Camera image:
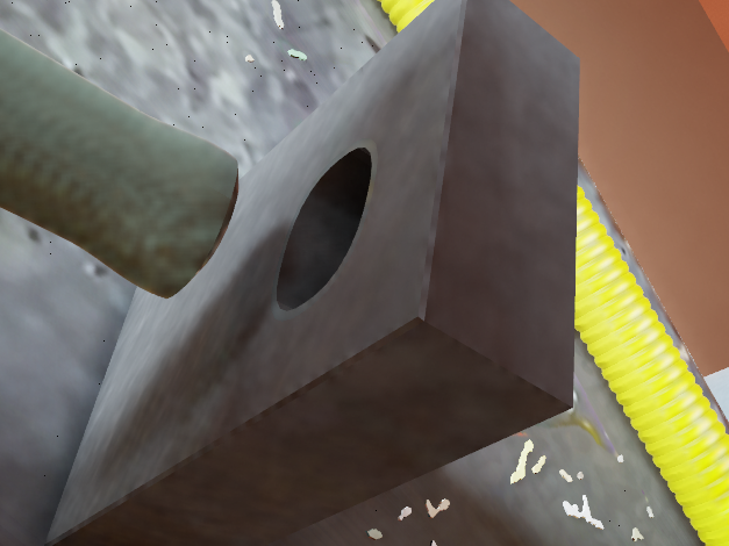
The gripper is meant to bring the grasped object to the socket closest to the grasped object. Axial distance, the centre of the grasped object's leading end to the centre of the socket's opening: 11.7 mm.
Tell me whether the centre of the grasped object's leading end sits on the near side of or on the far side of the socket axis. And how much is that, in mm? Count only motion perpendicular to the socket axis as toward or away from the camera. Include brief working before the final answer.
Leading end at [207, 232], socket at [323, 227]
Gap along the axis ≈ 11.7 mm
Pushed straight in, it lands at [269, 267]
Its miss has a component of 26.1 px to the far side
Scale that way ≈ 2.17 px/mm
Offset = 26.1 / 2.17 = 12.0 mm
So: Far side, 12.0 mm
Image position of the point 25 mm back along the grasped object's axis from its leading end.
[60, 151]
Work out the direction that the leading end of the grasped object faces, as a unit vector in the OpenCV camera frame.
[0.76, 0.45, 0.47]
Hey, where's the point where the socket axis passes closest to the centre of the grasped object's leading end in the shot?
[259, 188]
